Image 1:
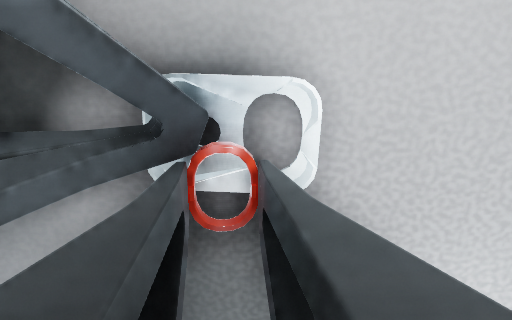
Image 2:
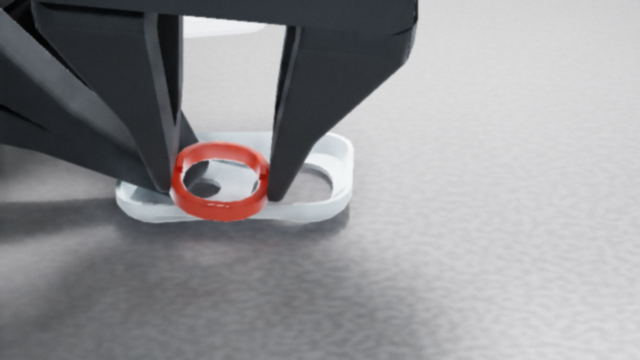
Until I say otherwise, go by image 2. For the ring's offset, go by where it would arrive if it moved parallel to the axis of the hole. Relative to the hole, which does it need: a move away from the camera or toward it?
away

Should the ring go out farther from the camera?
Yes

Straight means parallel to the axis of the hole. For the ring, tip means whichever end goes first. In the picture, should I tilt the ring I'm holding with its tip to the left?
No

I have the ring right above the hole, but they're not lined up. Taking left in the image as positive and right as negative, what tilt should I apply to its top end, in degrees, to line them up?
7°

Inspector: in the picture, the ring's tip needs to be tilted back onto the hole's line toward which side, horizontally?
Right

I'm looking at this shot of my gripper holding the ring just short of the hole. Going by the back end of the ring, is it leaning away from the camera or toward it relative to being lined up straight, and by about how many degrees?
Toward the camera, 3°

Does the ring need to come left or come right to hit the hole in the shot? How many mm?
Right, 4 mm
